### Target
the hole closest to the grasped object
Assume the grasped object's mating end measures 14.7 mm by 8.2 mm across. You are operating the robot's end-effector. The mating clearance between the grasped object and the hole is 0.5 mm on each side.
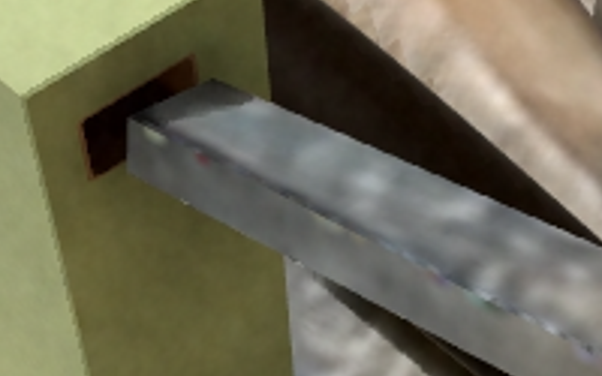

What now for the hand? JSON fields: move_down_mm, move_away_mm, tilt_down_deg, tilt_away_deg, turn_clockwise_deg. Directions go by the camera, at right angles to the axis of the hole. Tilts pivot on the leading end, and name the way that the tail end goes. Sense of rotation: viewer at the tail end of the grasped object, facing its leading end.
{"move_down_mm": 1.3, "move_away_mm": -1.0, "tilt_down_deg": 11, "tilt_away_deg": -4, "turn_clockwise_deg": -14}
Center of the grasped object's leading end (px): [165, 122]
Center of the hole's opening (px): [142, 117]
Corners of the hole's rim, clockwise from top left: [81, 121], [191, 55], [198, 114], [93, 179]
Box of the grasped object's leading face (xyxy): [126, 71, 204, 175]
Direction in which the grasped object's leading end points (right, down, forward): [-0.81, -0.43, 0.41]
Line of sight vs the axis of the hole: 51°
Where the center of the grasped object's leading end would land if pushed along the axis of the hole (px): [153, 112]
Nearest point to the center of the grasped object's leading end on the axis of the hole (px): [154, 128]
